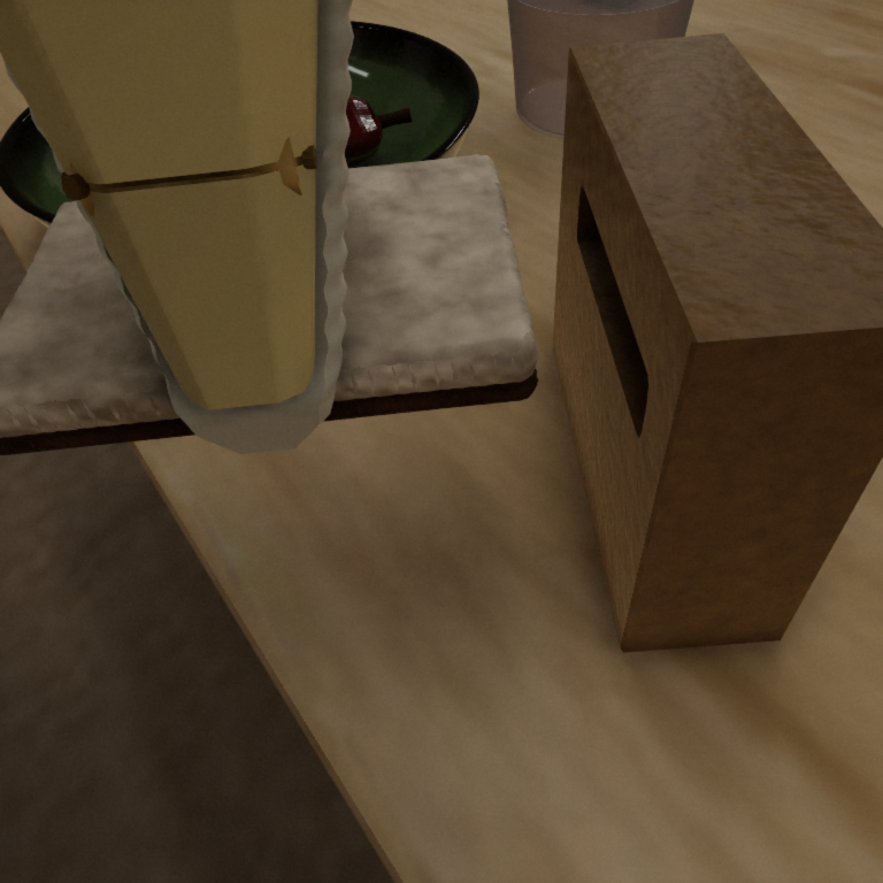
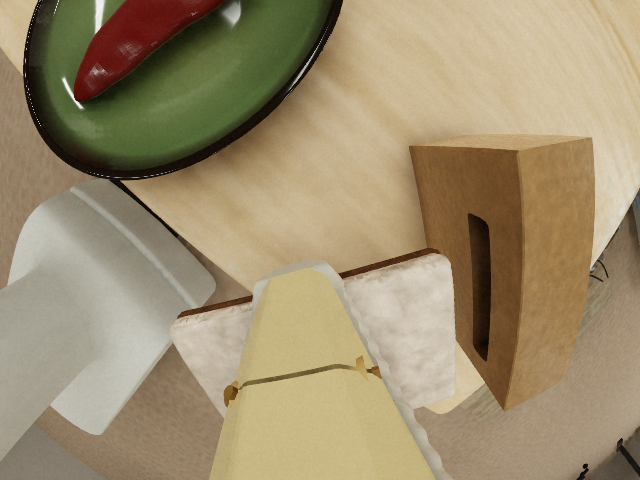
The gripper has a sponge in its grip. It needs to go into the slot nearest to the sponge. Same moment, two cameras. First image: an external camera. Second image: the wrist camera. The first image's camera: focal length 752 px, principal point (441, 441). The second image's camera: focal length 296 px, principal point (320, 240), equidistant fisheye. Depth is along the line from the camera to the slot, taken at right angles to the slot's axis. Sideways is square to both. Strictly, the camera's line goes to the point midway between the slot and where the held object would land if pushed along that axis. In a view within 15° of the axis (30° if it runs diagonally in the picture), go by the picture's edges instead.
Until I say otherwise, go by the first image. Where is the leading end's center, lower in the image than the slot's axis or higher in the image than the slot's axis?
Higher
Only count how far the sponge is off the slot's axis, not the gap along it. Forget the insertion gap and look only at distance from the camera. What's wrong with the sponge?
Too close to the camera.
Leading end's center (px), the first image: (517, 260)
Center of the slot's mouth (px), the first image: (606, 296)
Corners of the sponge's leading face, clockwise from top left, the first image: (497, 153), (543, 341), (542, 395), (498, 203)
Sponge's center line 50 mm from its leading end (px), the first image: (283, 287)
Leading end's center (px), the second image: (453, 329)
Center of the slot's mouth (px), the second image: (481, 295)
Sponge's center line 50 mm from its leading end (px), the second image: (332, 364)
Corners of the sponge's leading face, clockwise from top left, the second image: (439, 246), (454, 259), (459, 393), (449, 374)
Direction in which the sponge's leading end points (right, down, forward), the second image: [0.96, -0.27, -0.06]
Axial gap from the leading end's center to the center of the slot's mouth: 20.5 mm
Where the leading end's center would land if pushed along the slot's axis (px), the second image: (495, 313)
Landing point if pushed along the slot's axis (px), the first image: (614, 252)
